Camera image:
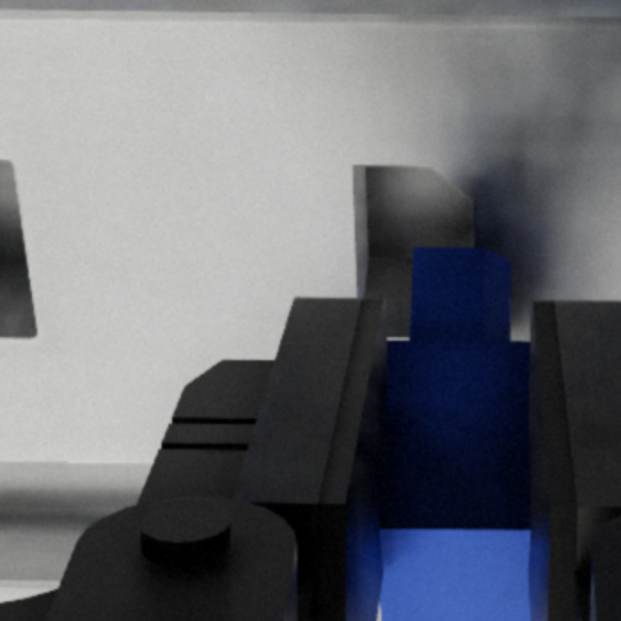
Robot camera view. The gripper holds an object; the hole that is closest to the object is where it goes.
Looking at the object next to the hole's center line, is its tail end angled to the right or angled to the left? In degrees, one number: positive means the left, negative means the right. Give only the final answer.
-1
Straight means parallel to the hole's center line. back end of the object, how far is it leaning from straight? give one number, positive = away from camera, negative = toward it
+17°
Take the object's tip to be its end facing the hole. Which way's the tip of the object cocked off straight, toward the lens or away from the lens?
Toward
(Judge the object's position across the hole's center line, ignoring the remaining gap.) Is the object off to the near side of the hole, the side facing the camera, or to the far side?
far
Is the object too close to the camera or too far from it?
Too far
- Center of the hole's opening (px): x=414, y=254
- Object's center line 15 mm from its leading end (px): x=460, y=460
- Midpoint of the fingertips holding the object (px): x=455, y=460
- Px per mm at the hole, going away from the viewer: 9.1
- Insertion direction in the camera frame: [0.01, -0.52, 0.85]
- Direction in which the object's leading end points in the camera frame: [0.01, -0.75, 0.66]
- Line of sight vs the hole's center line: 39°
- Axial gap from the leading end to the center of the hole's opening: 2.9 mm
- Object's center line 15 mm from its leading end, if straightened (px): x=458, y=425
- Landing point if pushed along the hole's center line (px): x=464, y=280
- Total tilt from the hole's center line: 17°
